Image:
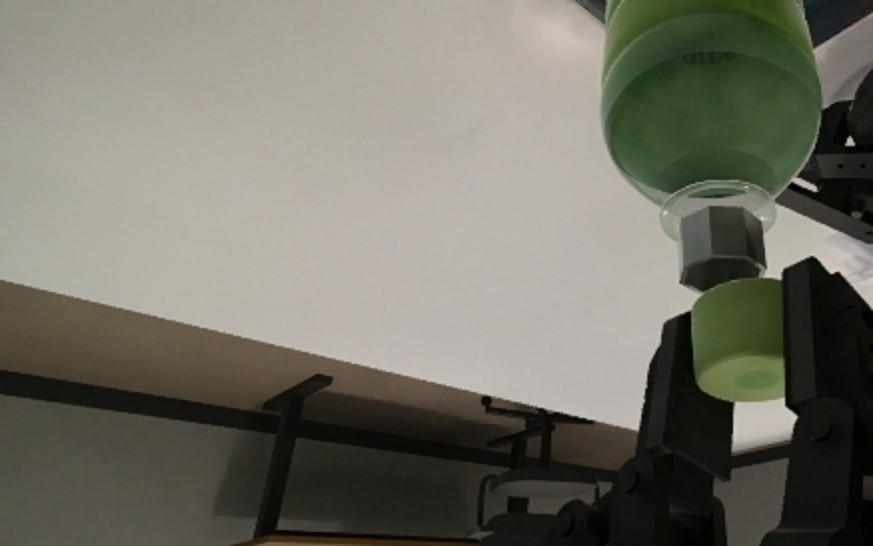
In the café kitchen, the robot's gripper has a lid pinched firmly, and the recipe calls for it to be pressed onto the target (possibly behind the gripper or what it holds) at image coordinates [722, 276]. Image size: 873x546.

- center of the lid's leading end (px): [752, 311]
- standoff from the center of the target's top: 16 mm
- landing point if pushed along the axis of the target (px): [746, 251]
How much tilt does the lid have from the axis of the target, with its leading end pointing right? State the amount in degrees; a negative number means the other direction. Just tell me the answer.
0.2
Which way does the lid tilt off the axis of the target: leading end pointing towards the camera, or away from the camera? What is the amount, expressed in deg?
5.3° away
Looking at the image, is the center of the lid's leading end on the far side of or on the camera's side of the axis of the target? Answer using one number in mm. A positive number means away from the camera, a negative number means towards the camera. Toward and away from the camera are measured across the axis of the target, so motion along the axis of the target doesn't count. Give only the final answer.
-12
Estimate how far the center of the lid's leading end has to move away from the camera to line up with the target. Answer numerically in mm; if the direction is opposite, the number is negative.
12
